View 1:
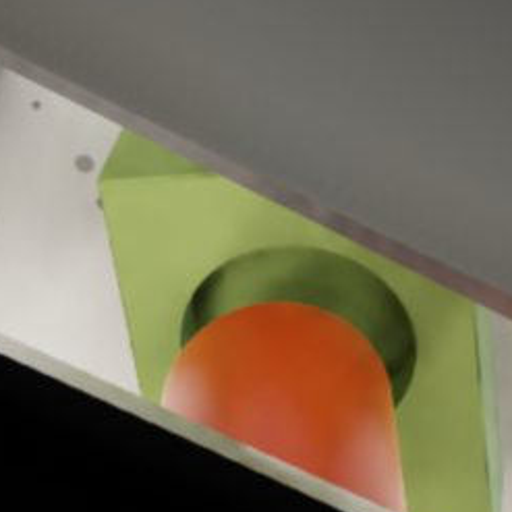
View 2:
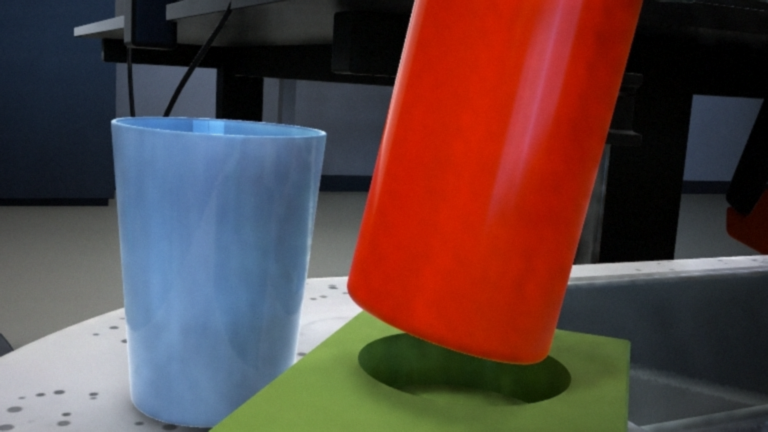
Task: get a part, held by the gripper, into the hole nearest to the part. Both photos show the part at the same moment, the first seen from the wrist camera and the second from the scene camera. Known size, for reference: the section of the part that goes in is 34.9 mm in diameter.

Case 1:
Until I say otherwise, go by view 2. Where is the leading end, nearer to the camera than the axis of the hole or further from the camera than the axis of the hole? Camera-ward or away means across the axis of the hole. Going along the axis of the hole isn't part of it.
nearer
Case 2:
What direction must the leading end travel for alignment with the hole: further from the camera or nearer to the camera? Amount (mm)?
further, 4 mm
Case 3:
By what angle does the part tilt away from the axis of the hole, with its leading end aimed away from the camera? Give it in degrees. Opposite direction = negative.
-6.0
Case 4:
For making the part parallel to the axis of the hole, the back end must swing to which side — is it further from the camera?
no
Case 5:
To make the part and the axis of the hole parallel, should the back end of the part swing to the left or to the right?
left
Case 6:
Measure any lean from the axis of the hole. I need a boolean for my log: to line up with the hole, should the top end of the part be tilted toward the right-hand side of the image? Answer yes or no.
no
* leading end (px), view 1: [276, 405]
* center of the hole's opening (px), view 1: [297, 348]
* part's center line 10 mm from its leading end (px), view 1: [280, 433]
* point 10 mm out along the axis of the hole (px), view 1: [289, 384]
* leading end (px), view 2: [443, 326]
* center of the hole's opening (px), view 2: [463, 364]
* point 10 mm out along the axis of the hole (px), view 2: [468, 307]
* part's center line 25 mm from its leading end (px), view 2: [492, 179]
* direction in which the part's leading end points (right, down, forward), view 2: [-0.30, 0.95, 0.08]
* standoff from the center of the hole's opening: 8 mm
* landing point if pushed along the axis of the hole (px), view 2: [440, 370]
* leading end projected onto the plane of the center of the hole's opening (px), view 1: [283, 378]
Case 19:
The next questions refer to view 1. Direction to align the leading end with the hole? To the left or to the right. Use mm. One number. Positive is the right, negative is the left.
1
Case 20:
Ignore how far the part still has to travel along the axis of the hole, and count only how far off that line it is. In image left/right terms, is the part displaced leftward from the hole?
Yes
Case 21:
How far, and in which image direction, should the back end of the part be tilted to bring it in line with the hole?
8.6° to the left
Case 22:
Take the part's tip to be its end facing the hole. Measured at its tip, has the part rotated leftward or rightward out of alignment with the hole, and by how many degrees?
Leftward, 8.6°
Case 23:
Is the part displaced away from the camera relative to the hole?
Yes
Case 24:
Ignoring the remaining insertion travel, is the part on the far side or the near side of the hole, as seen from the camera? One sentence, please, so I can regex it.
It is on the far side.
